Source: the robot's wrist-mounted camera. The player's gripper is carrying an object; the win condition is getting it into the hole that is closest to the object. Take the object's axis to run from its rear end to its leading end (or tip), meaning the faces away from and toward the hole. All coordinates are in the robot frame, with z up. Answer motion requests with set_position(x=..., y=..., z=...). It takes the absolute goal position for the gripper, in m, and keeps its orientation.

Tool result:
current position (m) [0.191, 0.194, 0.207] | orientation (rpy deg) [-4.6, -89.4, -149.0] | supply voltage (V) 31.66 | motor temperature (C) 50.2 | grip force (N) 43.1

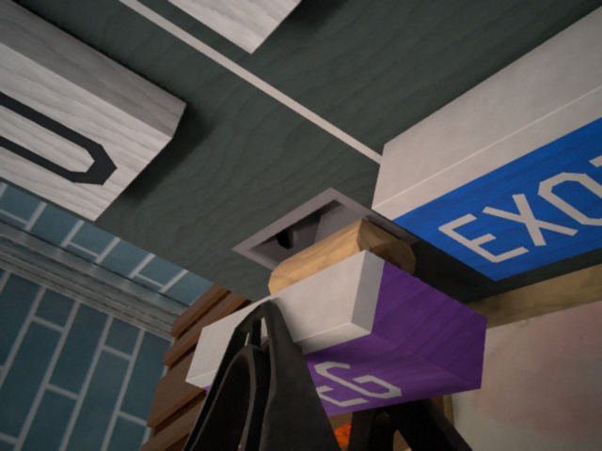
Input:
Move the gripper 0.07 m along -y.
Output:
set_position(x=0.191, y=0.124, z=0.207)
